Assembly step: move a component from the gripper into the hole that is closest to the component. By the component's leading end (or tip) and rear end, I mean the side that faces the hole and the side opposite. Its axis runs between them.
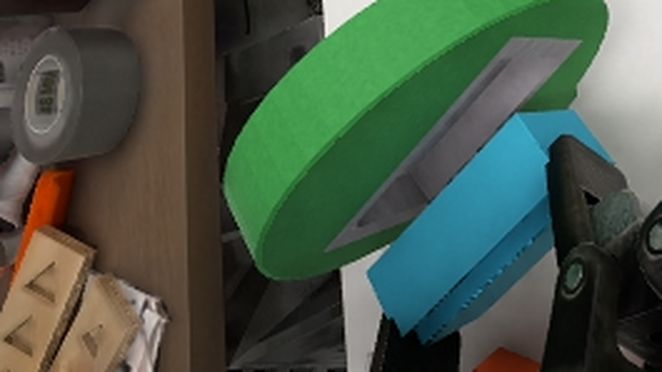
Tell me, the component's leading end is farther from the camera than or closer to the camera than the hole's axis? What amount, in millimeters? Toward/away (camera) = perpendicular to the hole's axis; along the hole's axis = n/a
Hard to tell from this view: somewhere between 10.0 mm closer and 1.0 mm farther. A closer look or another angle would help.

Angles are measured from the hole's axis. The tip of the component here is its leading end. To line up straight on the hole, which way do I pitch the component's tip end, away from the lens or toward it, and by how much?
Toward the lens, 3.1°

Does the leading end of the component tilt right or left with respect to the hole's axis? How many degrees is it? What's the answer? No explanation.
Right, 3.1 deg

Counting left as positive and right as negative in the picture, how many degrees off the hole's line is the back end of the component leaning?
3.1°

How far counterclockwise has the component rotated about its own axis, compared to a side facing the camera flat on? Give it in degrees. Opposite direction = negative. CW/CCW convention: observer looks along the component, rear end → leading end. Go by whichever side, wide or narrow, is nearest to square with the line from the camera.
33.9

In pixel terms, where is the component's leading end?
x=473, y=187

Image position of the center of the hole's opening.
x=460, y=140

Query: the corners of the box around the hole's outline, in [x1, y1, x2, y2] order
[349, 57, 561, 231]

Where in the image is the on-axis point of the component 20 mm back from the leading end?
x=513, y=253

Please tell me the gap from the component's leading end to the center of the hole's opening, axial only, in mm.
14.3 mm

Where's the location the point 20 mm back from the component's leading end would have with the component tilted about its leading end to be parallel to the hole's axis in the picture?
x=516, y=250

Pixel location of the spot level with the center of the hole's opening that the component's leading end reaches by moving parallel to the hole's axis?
x=444, y=146

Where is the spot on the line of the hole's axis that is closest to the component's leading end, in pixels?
x=488, y=179
